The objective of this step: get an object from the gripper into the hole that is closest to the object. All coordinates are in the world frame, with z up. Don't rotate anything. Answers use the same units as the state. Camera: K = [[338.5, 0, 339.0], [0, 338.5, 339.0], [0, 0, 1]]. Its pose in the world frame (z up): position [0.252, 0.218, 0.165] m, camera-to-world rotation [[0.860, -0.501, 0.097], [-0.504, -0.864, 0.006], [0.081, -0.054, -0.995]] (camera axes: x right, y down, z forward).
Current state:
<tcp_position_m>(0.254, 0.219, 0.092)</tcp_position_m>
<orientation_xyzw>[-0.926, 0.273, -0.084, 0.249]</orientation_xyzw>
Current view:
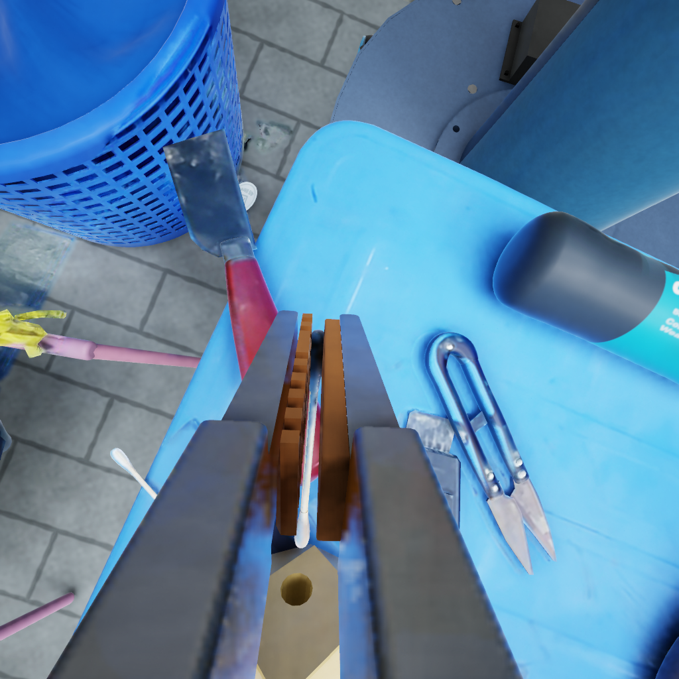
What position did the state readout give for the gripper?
(0.254, 0.219, 0.092)
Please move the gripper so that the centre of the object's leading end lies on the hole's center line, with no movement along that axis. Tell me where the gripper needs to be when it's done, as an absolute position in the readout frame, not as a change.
(0.254, 0.220, 0.090)
